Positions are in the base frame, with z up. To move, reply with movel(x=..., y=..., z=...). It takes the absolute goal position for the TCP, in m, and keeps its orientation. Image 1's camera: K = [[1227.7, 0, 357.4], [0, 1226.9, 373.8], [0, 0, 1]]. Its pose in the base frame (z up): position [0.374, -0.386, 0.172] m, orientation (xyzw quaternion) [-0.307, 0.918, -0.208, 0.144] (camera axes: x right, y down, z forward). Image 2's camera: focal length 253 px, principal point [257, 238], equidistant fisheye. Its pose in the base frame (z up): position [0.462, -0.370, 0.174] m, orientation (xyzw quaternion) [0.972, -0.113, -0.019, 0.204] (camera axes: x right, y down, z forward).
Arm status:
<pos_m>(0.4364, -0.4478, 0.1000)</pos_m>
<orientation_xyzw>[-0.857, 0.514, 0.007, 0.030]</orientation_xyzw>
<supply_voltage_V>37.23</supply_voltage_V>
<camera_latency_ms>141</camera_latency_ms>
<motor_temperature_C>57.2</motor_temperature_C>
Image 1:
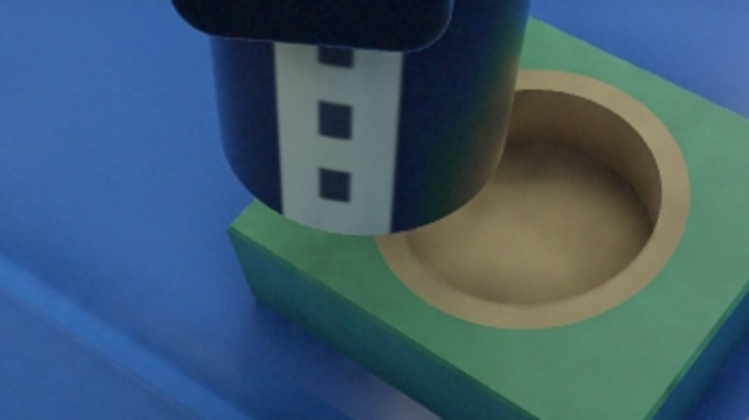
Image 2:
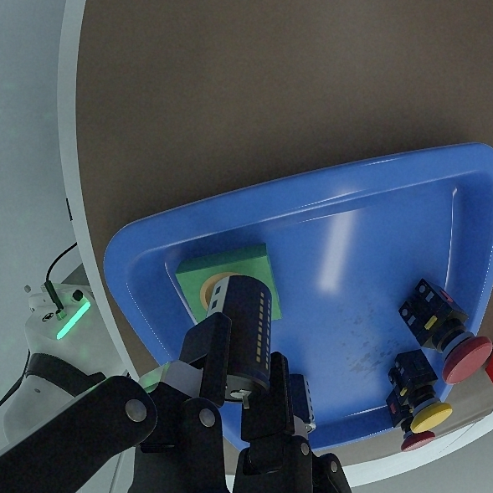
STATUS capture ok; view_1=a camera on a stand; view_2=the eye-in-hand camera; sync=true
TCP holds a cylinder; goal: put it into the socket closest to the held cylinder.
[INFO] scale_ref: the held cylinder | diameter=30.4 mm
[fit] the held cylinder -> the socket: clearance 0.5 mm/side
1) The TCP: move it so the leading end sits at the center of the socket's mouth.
movel(x=0.4249, y=-0.4609, z=0.0820)

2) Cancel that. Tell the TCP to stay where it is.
movel(x=0.4364, y=-0.4478, z=0.1000)
